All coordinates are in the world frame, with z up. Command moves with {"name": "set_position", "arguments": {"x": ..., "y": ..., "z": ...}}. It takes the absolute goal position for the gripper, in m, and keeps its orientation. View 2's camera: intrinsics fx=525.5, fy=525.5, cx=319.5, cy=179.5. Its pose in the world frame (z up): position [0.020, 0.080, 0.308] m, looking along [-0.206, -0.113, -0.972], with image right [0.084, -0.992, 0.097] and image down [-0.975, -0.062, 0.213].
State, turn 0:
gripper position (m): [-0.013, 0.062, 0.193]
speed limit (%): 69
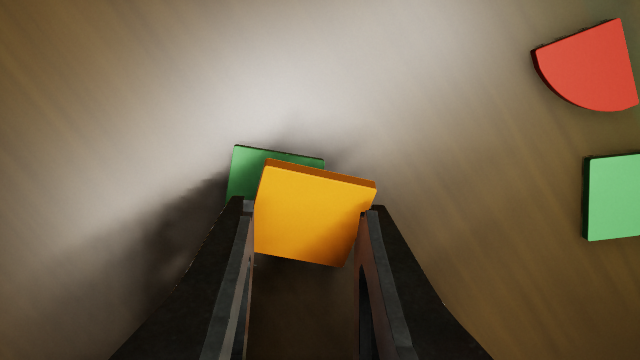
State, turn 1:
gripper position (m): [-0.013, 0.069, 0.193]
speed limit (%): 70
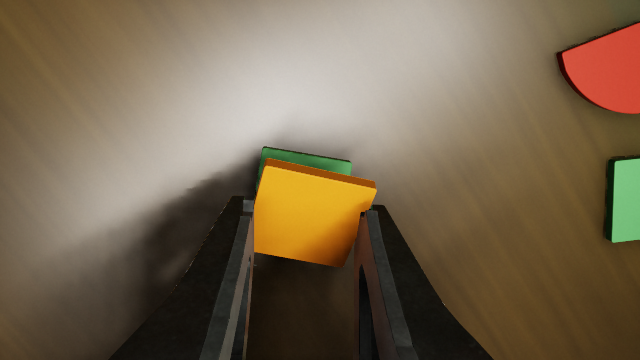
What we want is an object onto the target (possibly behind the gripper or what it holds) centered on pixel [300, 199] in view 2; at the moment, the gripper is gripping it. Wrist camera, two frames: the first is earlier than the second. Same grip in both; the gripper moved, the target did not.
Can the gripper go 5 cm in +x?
{"name": "set_position", "arguments": {"x": 0.037, "y": 0.069, "z": 0.193}}

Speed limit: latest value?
70%

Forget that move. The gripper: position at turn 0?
[-0.013, 0.062, 0.193]
